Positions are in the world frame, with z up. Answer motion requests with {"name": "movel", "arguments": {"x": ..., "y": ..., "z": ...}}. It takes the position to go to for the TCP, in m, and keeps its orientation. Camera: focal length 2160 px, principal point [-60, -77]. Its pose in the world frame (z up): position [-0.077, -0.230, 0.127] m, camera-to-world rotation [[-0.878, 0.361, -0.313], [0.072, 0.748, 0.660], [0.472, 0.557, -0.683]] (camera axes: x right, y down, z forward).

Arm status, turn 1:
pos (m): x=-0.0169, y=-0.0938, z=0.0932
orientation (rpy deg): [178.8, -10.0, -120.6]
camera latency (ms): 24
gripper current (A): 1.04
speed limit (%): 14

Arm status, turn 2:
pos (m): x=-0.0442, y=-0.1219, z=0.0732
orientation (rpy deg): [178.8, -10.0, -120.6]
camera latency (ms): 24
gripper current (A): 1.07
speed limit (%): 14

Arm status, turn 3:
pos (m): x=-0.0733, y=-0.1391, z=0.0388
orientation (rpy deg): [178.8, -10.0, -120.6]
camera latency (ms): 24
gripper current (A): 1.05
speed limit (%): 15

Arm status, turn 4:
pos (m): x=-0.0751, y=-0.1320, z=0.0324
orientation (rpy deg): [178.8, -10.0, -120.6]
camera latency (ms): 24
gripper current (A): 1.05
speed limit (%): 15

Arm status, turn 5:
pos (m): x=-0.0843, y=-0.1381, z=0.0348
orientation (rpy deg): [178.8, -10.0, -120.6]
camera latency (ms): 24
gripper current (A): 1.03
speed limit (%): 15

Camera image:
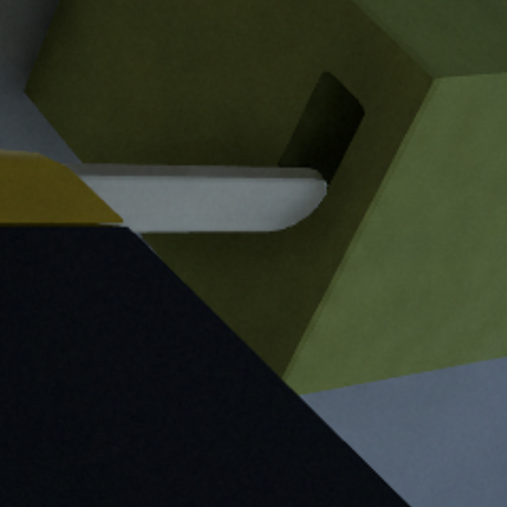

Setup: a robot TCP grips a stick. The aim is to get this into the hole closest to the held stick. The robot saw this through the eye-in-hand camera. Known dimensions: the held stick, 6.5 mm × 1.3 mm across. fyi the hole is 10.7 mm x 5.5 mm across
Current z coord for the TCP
0.0348 m
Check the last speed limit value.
15%
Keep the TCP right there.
{"name": "movel", "arguments": {"x": -0.0843, "y": -0.1381, "z": 0.0348}}
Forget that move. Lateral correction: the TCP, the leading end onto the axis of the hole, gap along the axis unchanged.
{"name": "movel", "arguments": {"x": -0.0857, "y": -0.1411, "z": 0.0317}}
